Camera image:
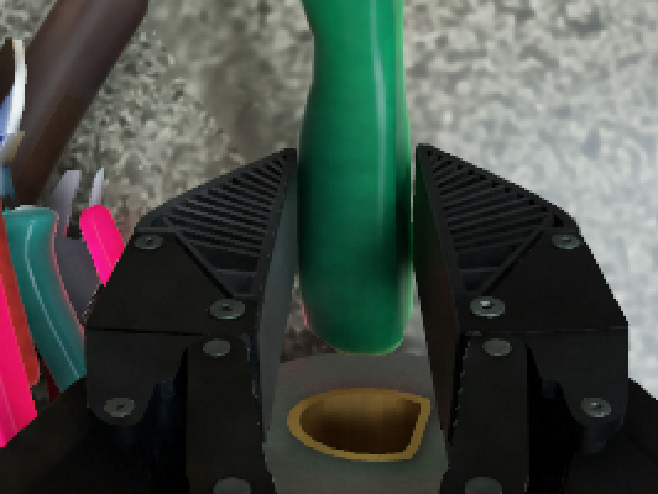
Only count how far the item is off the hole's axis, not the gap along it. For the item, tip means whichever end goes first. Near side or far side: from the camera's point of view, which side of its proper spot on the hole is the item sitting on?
Far side
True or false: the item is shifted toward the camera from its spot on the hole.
False
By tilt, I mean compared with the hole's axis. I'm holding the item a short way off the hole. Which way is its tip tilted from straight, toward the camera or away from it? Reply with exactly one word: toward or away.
away
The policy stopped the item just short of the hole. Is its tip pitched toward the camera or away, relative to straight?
Its tip is pitched away from the camera.
